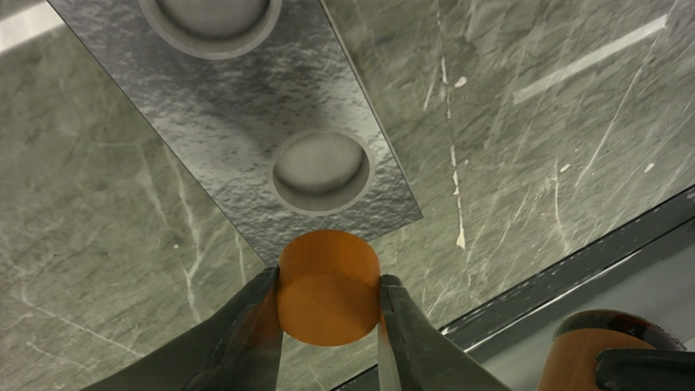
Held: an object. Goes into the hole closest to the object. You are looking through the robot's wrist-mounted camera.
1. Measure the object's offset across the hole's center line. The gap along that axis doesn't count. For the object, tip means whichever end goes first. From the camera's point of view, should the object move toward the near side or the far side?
Toward the near side.

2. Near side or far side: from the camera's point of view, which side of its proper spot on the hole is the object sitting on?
Far side

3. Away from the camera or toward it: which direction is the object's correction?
Toward the camera.

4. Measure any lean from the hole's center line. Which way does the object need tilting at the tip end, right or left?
Left

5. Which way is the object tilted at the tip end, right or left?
Right

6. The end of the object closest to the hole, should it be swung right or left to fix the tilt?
It should be swung left.

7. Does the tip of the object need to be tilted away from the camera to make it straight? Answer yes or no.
no

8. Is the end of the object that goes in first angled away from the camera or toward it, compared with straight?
away

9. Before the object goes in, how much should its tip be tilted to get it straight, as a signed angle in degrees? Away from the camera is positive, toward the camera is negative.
-5°

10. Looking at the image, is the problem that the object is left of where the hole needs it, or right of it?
It's left of it.
